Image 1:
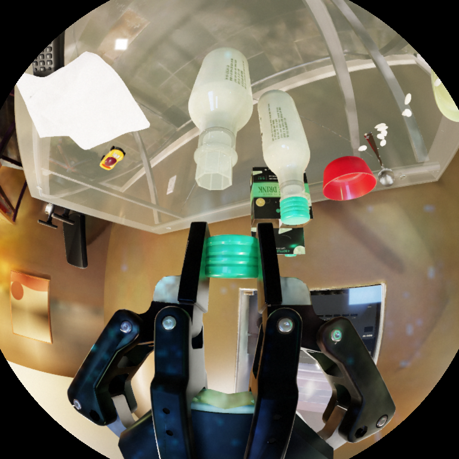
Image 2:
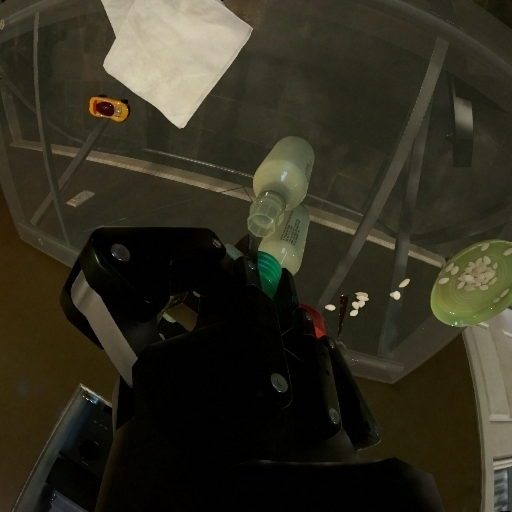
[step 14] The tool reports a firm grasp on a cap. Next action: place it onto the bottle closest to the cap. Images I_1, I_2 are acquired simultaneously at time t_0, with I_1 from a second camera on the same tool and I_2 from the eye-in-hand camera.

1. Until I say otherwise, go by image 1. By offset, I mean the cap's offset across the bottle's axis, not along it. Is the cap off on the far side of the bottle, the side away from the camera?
No

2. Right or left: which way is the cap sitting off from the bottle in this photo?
right
